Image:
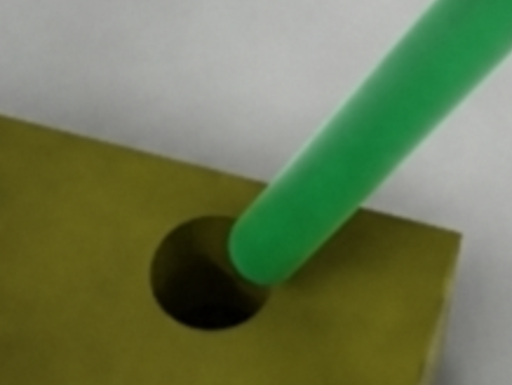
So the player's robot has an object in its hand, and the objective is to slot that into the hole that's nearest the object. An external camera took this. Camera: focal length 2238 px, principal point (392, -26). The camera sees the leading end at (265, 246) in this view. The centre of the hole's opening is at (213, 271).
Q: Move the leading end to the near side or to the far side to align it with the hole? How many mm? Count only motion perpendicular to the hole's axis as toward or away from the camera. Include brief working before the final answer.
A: Leading end at (265, 246), hole at (213, 271)
Gap along the axis ≈ 3.2 mm
Pushed straight in, it lands at (264, 263)
Its miss has a component of 8.9 px to the far side
Scale that way ≈ 8.63 px/mm
Offset = 8.9 / 8.63 = 1.0 mm
Answer: 1.0 mm to the near side

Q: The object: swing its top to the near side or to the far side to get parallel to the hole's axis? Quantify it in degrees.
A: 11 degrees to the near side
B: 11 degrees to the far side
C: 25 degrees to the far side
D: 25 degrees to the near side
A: B

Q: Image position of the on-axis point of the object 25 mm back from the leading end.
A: (350, 157)

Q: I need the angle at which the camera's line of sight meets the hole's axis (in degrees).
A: 30
